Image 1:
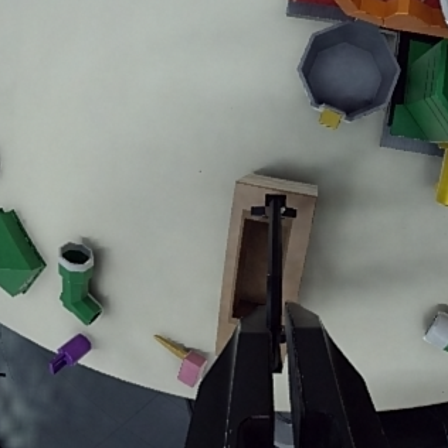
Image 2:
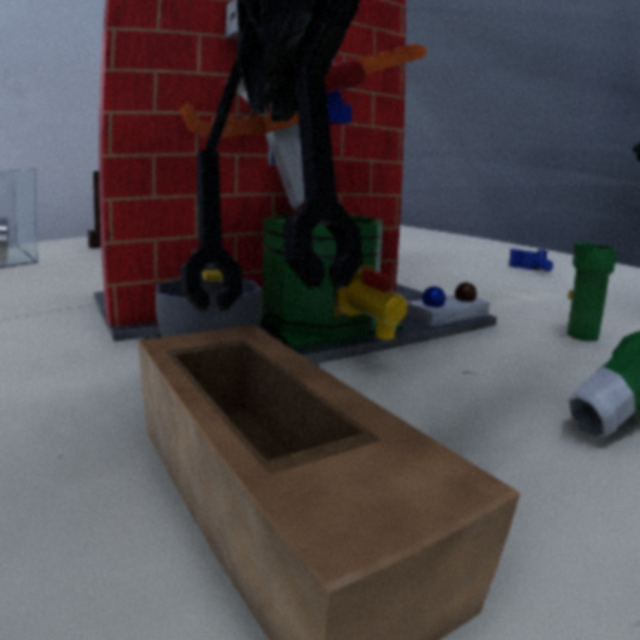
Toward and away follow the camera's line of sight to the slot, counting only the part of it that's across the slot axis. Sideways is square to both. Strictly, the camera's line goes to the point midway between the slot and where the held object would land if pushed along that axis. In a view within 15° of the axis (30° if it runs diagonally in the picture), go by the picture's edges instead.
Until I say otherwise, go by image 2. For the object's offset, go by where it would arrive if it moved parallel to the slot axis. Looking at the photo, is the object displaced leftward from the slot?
No
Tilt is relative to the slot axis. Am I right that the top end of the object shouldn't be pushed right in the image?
No
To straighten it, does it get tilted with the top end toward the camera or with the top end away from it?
Top toward
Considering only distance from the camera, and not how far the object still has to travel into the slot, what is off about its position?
It is too far from the camera
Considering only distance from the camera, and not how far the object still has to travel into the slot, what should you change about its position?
Move it closer to the camera
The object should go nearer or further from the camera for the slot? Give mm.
Nearer, 16 mm.
